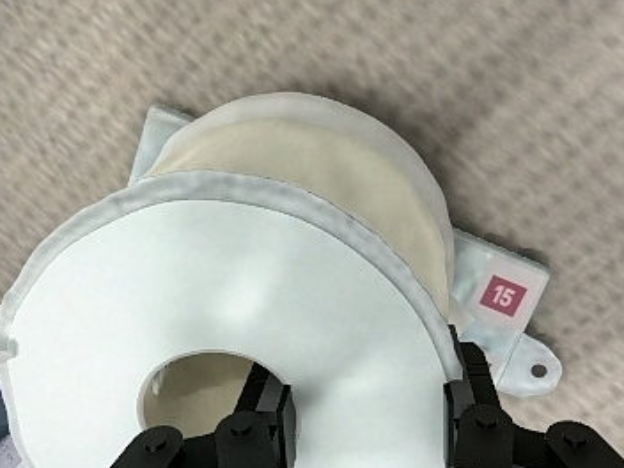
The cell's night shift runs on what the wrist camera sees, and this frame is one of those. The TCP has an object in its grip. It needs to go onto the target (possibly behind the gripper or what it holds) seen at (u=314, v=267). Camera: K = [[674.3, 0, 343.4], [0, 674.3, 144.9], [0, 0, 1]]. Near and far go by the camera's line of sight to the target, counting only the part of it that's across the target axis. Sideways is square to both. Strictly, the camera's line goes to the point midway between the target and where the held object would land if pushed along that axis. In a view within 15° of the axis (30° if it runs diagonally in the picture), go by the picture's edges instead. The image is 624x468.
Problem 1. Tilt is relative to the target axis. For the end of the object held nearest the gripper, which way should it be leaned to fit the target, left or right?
left

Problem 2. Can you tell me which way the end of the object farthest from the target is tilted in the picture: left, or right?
Right

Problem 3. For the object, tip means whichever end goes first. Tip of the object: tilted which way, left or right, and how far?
4° to the left

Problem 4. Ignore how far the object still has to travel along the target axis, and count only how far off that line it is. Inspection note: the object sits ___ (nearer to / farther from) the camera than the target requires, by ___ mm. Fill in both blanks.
Nearer to, 4.4 mm

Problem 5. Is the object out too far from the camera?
No

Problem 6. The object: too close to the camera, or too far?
Too close

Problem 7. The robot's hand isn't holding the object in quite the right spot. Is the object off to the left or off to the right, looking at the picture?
It's off to the left.
